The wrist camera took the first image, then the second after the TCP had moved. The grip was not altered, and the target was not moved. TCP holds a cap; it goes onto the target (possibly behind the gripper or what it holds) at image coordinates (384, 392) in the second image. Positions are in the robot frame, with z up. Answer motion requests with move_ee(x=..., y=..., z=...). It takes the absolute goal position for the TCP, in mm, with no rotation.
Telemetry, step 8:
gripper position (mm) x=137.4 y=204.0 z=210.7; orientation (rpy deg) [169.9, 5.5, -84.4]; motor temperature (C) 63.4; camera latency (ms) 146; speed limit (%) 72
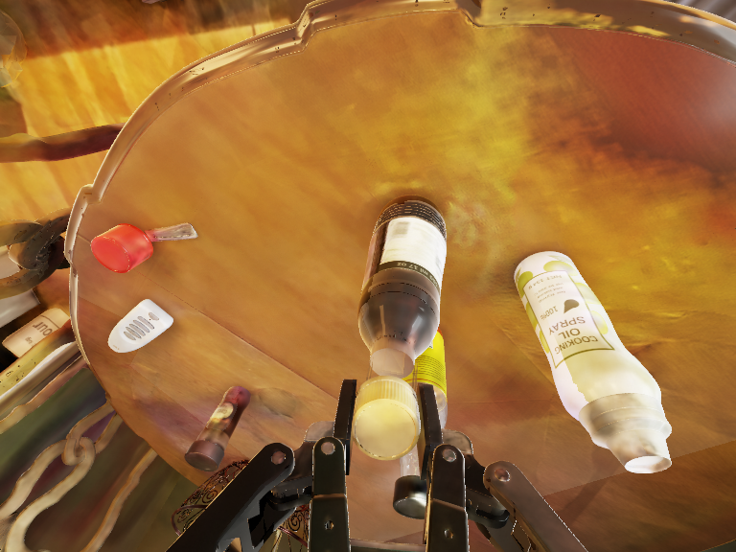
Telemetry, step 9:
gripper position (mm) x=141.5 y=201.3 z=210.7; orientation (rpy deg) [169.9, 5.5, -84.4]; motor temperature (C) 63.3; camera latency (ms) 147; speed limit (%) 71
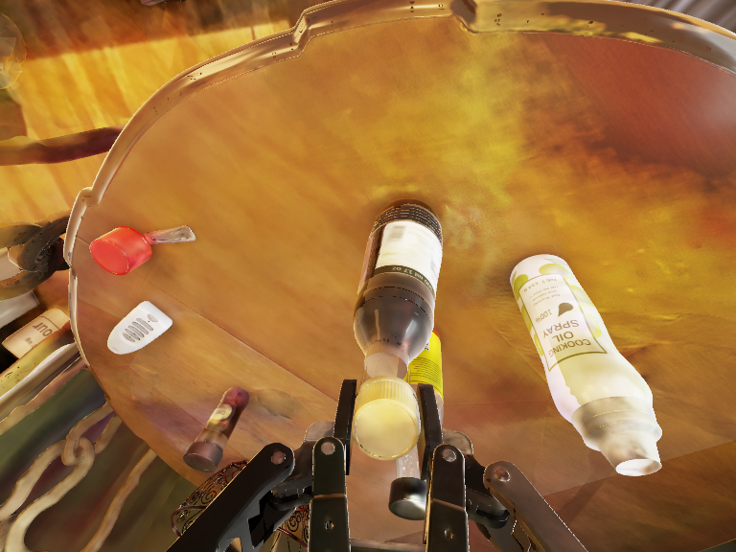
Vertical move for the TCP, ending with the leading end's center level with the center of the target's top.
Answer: move_ee(x=141.5, y=201.3, z=202.5)
